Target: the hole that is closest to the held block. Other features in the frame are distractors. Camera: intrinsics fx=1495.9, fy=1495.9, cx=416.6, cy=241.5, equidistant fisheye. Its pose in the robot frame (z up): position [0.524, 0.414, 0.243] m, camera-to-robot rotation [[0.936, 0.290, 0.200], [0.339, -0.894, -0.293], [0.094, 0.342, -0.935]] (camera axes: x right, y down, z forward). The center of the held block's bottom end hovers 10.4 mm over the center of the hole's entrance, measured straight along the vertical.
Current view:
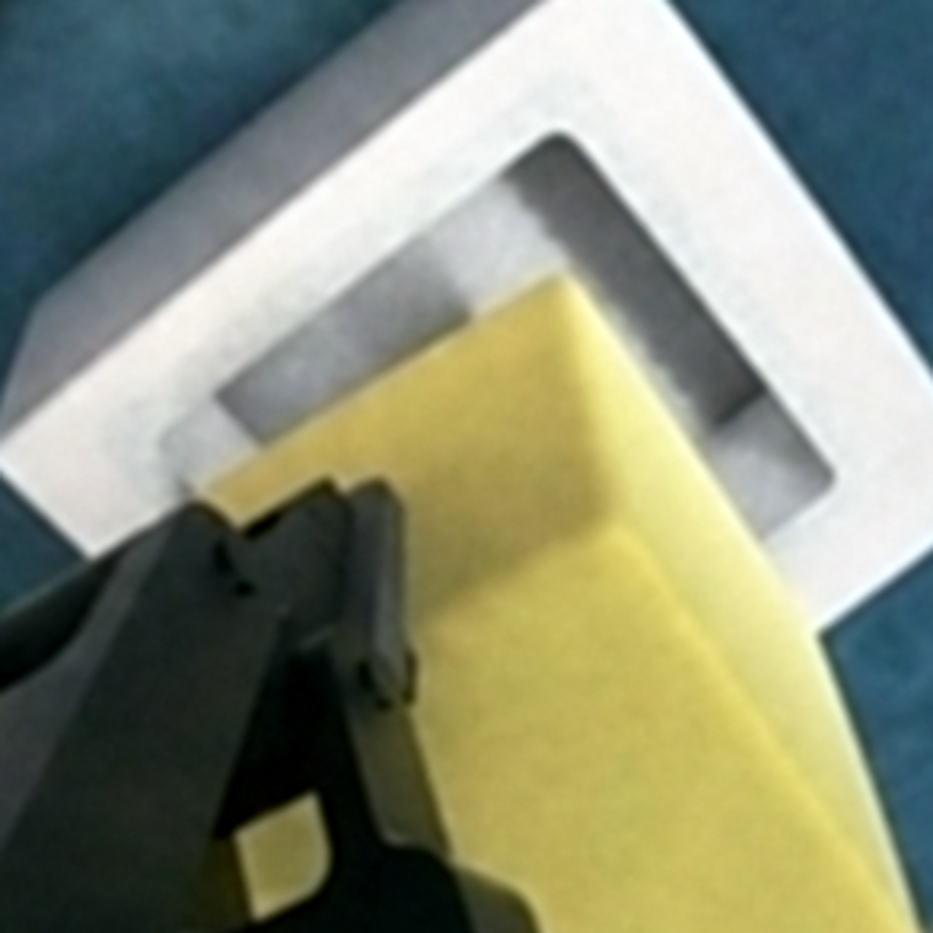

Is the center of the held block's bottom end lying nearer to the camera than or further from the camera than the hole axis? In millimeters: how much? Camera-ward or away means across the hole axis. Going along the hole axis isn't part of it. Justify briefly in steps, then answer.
Leading end at [488, 578], hole at [510, 466]
Gap along the axis ≈ 10.4 mm
Pushed straight in, it lands at [478, 541]
Its miss has a component of 63.0 px further from the camera
Scale that way ≈ 5.73 px/mm
Offset = 63.0 / 5.73 = 11.0 mm
=> Further, 11.0 mm
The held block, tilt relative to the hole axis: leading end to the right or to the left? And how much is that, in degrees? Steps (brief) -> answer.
Leading end at [488, 578]
50 mm back along its center line: [491, 797]
If it were straight, that would be at [545, 807]
The difference has a component of 49.5 px to the left
At about 8.65 px/mm, that's 49.5 / 8.65 = 5.7 mm
Its back end leans asin(5.7 / 50) = 7° that way, so its leading end points to the right
=> Right, 7°
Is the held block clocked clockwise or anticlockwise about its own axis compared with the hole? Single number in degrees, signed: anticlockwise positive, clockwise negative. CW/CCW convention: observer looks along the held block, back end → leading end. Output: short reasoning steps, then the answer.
Across its leading end, its midline runs from [294, 686] to [696, 456]
Matched to the hole, that would run from [304, 696] to [687, 443]
So it's rolled about 4° clockwise
=> -4
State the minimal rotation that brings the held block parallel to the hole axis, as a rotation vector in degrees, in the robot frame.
[-1, 8, 0]
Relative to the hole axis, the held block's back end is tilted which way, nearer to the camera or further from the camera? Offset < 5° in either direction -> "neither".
neither
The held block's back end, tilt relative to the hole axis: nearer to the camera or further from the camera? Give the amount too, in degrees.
Nearer, 4°
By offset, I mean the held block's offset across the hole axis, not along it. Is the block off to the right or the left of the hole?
It's off to the left.
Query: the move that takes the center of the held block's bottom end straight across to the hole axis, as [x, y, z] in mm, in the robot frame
[-0.1, 13.3, 0.0]
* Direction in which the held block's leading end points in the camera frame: [0.03, -0.31, 0.95]
